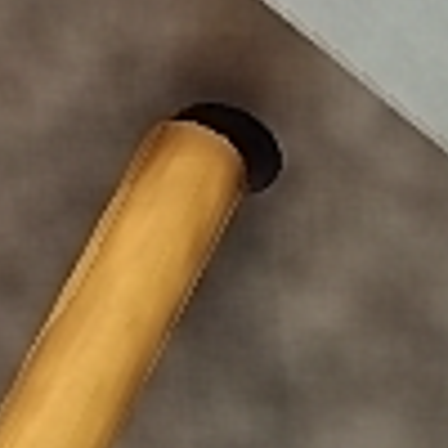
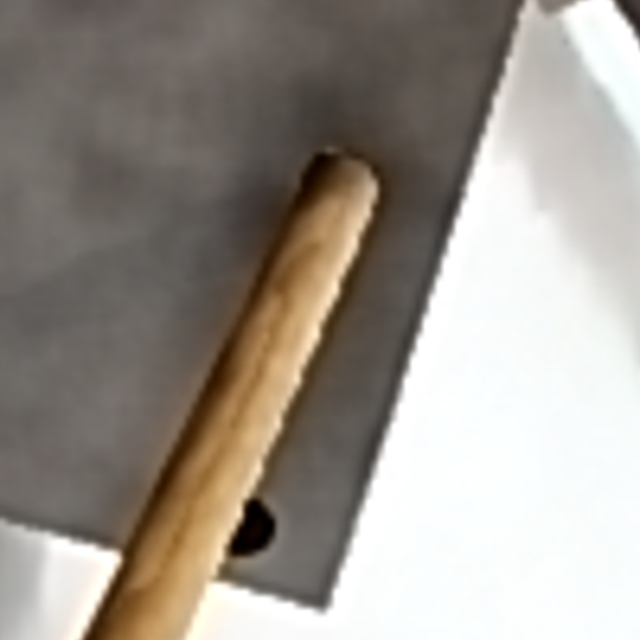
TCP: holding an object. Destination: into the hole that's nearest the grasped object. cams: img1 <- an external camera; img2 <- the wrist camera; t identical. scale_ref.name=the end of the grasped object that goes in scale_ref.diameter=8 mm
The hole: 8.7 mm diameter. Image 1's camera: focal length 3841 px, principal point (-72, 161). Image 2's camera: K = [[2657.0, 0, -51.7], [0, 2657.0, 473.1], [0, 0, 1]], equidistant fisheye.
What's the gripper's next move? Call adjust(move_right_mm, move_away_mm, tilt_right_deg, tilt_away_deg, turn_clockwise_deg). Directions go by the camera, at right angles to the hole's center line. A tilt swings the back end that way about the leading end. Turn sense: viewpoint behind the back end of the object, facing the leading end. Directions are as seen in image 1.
adjust(1.5, 0.7, 2, -5, 0)
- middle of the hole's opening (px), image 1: (223, 149)
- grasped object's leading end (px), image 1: (200, 150)
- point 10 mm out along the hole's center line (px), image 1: (183, 239)
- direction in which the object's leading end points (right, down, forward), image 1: [0.40, -0.68, 0.62]
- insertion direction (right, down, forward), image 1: [0.34, -0.64, 0.69]
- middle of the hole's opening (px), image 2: (340, 186)
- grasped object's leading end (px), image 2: (343, 181)
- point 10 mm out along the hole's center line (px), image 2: (330, 229)
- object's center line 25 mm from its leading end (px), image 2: (295, 287)
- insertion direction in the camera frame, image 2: [0.23, -0.56, 0.80]
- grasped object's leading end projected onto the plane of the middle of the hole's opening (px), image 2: (345, 173)
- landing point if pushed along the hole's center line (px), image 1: (207, 135)

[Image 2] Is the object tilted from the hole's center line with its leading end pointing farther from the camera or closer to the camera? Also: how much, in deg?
0.6 degrees farther
